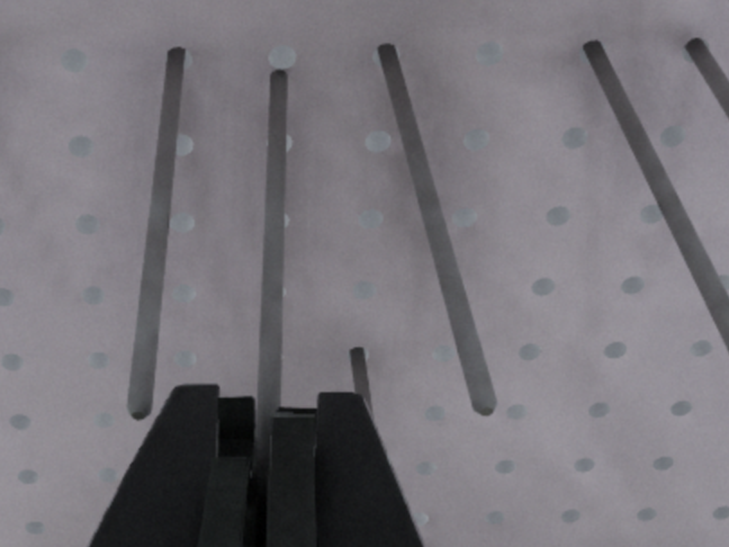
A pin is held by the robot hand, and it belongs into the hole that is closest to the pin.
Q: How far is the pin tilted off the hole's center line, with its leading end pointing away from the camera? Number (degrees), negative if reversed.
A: -1

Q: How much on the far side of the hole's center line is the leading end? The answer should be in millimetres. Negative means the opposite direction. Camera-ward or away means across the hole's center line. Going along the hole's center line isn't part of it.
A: 1.6

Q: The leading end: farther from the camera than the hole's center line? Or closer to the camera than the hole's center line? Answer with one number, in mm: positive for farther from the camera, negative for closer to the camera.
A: 1.6

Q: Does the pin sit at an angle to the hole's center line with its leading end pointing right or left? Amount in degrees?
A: 3° right

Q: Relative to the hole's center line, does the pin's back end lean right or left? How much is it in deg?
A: 3° left

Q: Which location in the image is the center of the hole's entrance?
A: (282, 57)

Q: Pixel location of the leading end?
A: (279, 73)

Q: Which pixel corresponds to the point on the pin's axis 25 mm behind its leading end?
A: (273, 238)

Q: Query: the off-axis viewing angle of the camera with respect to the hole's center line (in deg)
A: 30

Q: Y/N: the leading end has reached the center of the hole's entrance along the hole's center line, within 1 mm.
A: yes

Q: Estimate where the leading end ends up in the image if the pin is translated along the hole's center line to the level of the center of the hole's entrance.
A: (278, 71)
